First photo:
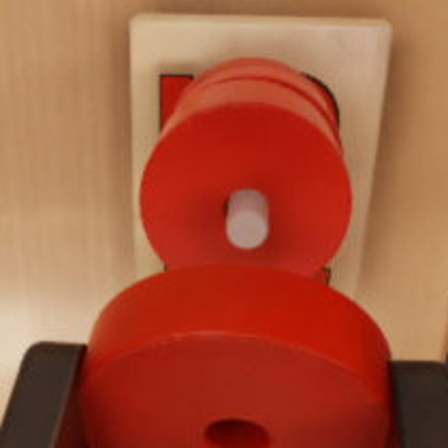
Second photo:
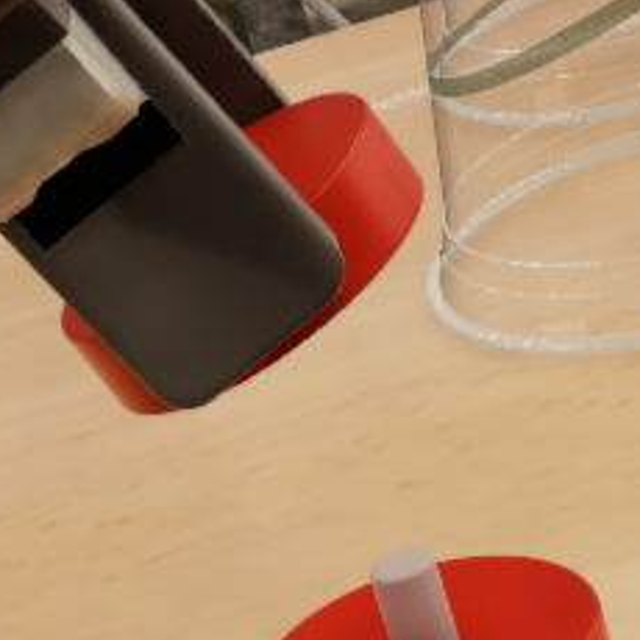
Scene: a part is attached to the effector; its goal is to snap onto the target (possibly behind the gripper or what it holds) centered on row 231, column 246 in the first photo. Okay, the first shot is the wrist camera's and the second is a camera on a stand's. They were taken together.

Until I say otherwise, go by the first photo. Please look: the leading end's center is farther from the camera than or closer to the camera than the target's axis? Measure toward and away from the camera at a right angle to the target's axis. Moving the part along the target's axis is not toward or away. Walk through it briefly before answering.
The first photo: leading end at (236, 365), target at (246, 231)
The second photo: leading end at (272, 291), target at (399, 562)
Let g be the gap along the axis, d the offset away from the first photo's camera, and s the offset to the right in the first photo
s ≈ -0.2 mm
In the first photo it looks 16.6 mm out along the axis: 0.4 g + 0.92 d = 16.6
In the second photo it looks 29.0 mm out along the axis: 0.9 g + 0.01 d - 0.44 s = 29.0
Solving: g = 32.1 mm, d = 4.1 mm
Final answer: Farther
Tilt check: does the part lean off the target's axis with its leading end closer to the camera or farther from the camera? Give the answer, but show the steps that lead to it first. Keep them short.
Leading end at (236, 365)
10 mm back along its center line: (231, 436)
If it were straight, that would be at (233, 416)
The difference has a component of 23.4 px farther from the camera
At about 7.08 px/mm, that's 23.4 / 7.08 = 3.3 mm
Its rear end leans asin(3.3 / 10) = 19° that way, so its leading end points closer to the camera
Final answer: Closer
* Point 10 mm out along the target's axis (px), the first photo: (245, 258)
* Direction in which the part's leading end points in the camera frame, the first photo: [0.13, -0.70, 0.70]
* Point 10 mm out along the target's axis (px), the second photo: (372, 477)
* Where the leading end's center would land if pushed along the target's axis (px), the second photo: (361, 573)
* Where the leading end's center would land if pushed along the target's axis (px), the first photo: (244, 253)
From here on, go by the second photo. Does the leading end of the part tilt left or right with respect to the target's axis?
Right
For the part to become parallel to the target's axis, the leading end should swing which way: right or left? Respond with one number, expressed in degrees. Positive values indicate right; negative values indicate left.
-19
